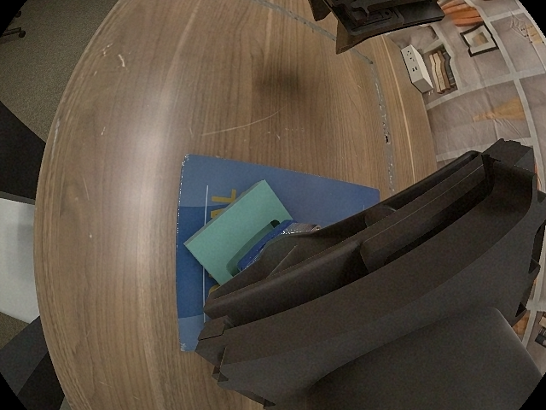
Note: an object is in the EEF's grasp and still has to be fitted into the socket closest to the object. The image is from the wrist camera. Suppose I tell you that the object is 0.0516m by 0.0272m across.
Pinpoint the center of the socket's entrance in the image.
(262, 254)
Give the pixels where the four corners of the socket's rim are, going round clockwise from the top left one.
(222, 265), (274, 216), (296, 244), (249, 293)
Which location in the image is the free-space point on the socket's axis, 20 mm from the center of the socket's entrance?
(274, 258)
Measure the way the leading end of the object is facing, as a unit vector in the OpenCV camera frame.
[-0.45, 0.02, 0.89]
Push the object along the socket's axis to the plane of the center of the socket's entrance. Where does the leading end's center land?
(265, 251)
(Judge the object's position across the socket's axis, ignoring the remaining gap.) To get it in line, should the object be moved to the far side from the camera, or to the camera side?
To the camera side, 1.9 mm.
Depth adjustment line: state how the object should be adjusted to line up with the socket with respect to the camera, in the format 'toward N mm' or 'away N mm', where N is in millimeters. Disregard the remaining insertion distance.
toward 1.9 mm
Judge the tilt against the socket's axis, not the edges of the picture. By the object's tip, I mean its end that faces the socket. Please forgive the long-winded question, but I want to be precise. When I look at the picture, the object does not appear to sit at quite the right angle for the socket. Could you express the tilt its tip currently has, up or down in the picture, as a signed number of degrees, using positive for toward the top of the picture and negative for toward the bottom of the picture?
+4°
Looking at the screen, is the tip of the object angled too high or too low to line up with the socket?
Too high
